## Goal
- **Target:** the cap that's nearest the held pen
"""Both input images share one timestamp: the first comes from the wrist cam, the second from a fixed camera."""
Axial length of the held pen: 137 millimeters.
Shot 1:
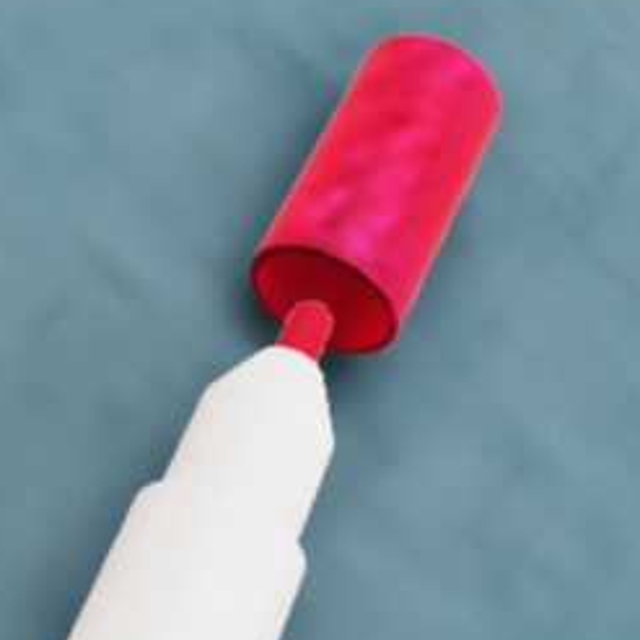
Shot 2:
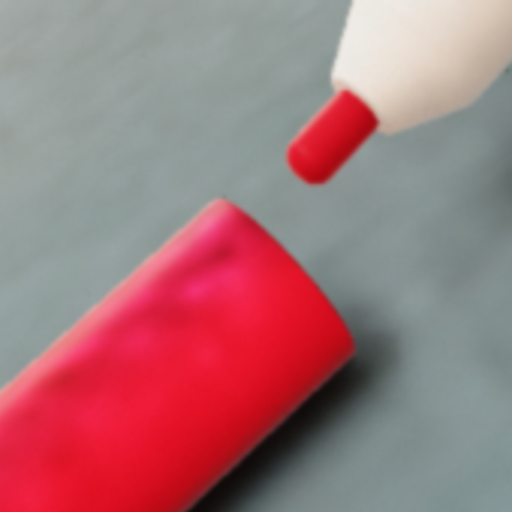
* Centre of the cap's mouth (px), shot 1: (321, 302)
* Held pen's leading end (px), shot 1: (316, 308)
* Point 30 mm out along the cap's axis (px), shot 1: (182, 573)
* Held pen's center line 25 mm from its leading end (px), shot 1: (215, 545)
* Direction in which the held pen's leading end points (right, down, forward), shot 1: [0.34, -0.67, 0.66]
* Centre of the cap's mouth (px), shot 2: (287, 275)
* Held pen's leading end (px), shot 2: (297, 175)
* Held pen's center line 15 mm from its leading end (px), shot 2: (431, 29)
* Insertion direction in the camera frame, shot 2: [-0.72, 0.68, -0.10]
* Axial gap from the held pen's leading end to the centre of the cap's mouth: 5 mm
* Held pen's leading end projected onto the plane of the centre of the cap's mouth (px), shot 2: (248, 219)
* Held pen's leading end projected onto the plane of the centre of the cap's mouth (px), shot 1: (337, 267)
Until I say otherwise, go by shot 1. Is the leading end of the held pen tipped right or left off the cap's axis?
Left
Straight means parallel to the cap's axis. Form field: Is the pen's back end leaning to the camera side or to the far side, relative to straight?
The back end leans 3.5° to the camera side.
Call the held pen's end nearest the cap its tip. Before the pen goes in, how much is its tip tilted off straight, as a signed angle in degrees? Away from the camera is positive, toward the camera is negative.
+3.5°
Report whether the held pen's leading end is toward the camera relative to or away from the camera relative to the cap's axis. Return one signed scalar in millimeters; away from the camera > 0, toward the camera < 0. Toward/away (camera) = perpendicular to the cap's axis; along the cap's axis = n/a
-6
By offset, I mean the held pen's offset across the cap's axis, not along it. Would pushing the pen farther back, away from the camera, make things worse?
No
